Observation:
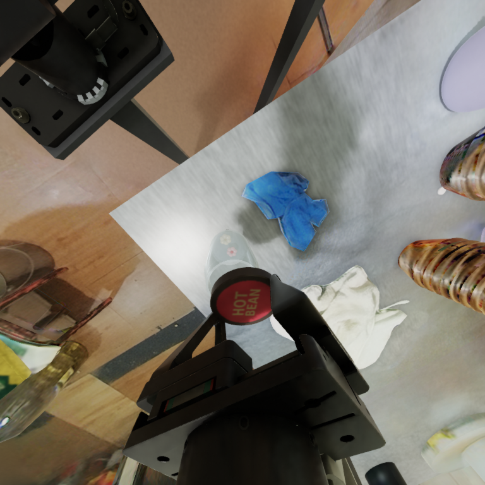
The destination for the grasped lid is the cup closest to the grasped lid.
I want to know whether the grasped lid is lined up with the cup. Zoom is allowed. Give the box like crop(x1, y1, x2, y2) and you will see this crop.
crop(190, 220, 320, 350)
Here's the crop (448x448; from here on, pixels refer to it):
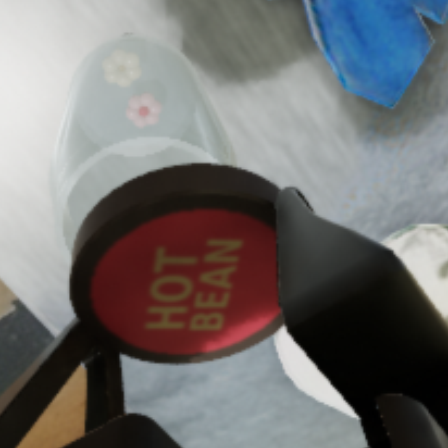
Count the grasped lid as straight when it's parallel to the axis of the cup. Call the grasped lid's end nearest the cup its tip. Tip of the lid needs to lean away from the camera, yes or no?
Yes
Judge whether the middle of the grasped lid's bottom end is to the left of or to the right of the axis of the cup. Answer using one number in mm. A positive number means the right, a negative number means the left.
+10.8
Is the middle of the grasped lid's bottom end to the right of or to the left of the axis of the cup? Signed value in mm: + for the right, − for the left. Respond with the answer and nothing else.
+10.8
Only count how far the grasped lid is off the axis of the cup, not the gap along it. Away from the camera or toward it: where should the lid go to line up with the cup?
Toward it
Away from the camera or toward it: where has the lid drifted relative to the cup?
Away from it
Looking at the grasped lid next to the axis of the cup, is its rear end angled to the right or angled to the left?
left
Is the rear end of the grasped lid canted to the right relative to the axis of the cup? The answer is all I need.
no
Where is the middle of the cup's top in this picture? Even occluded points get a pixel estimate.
(149, 222)
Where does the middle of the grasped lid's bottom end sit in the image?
(190, 256)
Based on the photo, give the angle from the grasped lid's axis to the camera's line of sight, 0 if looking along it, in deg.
47°
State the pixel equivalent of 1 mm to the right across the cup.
3.1
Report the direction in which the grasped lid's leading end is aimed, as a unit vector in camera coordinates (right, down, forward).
[-0.11, -0.47, 0.88]
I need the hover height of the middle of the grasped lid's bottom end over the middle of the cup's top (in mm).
11.3 mm
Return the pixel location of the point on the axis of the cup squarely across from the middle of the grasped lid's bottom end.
(151, 243)
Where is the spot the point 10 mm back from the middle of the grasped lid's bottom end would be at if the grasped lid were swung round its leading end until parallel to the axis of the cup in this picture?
(194, 278)
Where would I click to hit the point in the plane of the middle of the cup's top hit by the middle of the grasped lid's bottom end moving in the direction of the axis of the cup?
(185, 235)
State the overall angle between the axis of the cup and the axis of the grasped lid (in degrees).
11°
